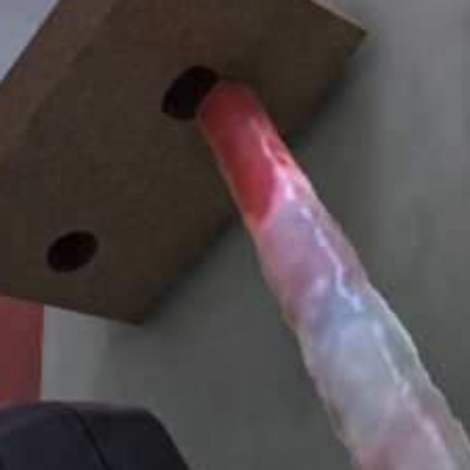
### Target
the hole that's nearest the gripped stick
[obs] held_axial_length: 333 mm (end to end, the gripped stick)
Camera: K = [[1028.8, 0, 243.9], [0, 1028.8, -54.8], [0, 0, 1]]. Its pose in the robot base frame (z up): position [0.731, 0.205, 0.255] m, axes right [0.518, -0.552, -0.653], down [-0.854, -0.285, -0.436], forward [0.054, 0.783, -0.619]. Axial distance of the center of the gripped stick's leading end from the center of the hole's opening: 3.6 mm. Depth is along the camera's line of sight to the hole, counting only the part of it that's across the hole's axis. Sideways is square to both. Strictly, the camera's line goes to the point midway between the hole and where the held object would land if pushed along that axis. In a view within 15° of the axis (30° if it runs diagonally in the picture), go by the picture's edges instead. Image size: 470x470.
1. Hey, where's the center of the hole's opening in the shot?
(190, 93)
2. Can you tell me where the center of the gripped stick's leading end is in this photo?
(225, 104)
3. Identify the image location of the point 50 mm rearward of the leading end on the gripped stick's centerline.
(273, 195)
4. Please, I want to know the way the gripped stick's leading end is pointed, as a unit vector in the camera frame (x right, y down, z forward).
[-0.27, -0.35, 0.90]
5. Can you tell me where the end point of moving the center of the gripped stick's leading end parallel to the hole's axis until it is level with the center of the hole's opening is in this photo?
(220, 98)
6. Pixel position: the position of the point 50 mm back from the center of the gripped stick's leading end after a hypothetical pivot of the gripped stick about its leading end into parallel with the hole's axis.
(300, 209)
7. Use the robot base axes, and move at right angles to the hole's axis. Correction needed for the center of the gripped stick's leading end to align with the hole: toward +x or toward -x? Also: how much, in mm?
-x, 3.0 mm
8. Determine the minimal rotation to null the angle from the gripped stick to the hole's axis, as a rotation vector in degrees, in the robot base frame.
[13, -3, 0]
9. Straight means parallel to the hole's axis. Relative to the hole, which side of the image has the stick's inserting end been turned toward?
Right
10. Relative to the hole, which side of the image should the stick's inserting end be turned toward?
Left
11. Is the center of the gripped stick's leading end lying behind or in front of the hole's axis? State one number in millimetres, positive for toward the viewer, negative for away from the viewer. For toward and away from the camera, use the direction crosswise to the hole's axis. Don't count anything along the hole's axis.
-9.2
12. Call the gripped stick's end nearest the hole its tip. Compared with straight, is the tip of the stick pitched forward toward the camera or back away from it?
The tip is pitched back away from the camera.
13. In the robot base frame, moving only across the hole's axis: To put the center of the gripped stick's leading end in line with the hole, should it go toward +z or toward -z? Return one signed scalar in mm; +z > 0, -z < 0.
11.0
